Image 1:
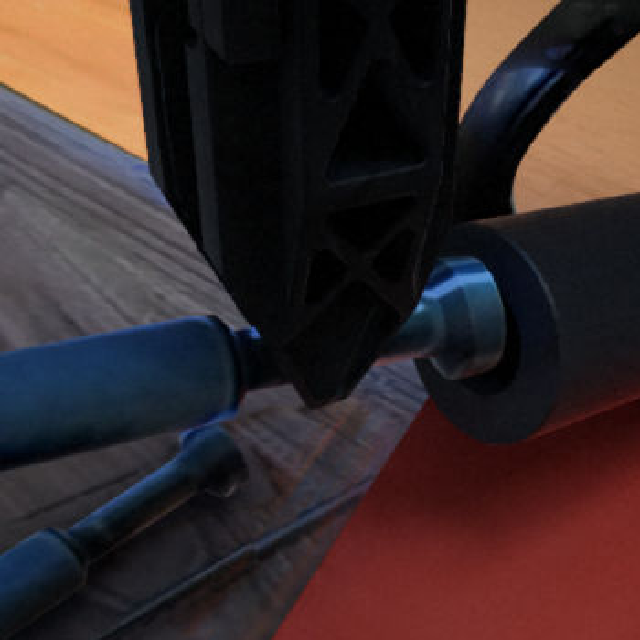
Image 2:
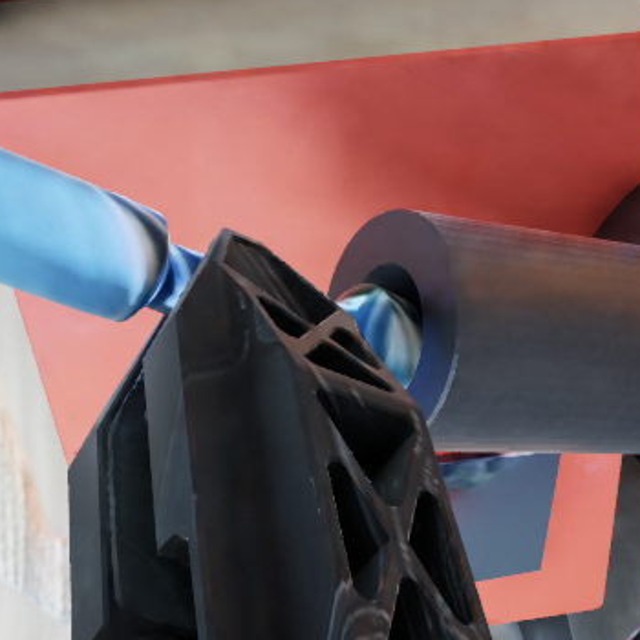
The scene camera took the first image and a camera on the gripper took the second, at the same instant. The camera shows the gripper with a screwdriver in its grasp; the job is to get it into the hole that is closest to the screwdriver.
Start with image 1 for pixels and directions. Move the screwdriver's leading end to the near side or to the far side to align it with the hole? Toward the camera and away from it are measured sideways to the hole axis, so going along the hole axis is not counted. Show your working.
Image 1: leading end at x=475, y=312, hole at x=476, y=336
Image 2: leading end at x=380, y=357, hole at x=384, y=328
Let g be the gap along the axis, d the offset away from image 1's camera, and s the offset downward in image 1
s ≈ -3.4 mm
In image 1 it looks -0.8 mm out along the axis: 0.75 g + 0.66 d + 0.01 s = -0.8
In image 2 it looks 4.0 mm across the axis (down is positive): -1.0 d = 4.0
Solving: g = 2.5 mm, d = -4.0 mm
Final answer: Far side

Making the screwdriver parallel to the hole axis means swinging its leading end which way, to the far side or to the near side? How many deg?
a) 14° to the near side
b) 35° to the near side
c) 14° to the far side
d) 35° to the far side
c

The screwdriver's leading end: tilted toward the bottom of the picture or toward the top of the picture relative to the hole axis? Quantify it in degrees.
3° down
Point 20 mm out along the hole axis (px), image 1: x=372, y=364
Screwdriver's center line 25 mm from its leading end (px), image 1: x=317, y=345
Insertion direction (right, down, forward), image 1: [0.75, -0.17, 0.64]
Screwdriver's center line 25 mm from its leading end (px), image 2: x=231, y=299
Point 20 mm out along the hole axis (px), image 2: x=259, y=317
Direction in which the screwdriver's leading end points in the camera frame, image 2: [0.74, 0.33, 0.58]
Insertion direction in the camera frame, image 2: [0.82, 0.10, 0.57]
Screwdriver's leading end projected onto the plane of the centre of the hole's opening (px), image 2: x=395, y=358
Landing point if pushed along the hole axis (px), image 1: x=488, y=309
